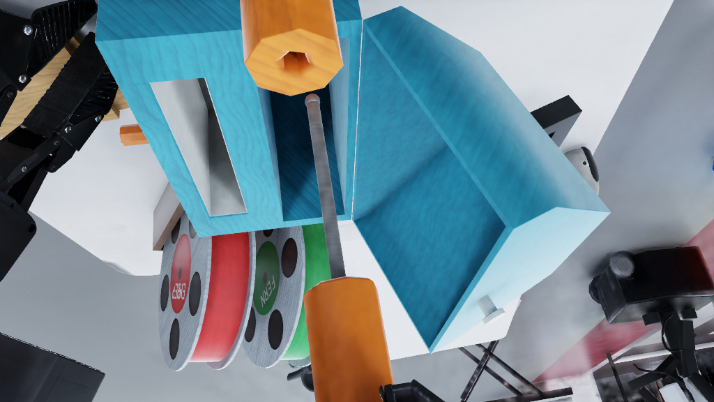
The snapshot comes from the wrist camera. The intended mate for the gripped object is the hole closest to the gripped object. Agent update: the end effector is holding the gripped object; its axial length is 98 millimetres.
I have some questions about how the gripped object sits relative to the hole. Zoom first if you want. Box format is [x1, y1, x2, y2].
[200, 10, 430, 240]
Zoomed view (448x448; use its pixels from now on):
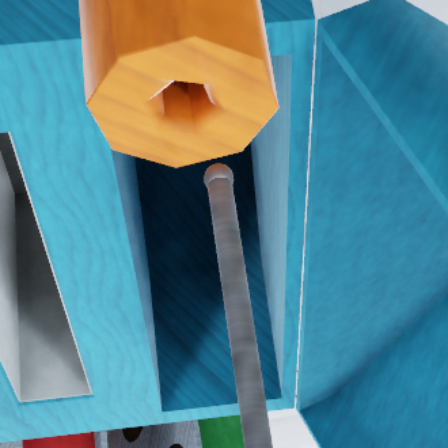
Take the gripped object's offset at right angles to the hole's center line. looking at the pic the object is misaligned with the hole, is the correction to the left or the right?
to the left
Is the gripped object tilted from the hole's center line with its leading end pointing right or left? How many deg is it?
Left, 1 degree
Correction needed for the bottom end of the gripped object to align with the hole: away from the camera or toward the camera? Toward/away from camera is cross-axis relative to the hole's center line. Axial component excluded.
Toward
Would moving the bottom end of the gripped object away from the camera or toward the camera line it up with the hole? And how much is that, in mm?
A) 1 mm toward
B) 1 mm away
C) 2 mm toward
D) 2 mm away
C
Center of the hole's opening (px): (184, 108)
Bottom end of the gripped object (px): (217, 166)
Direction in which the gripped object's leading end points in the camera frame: [-0.15, -0.88, 0.45]
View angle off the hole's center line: 49 degrees
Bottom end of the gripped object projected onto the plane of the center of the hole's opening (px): (210, 118)
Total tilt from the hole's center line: 1 degree
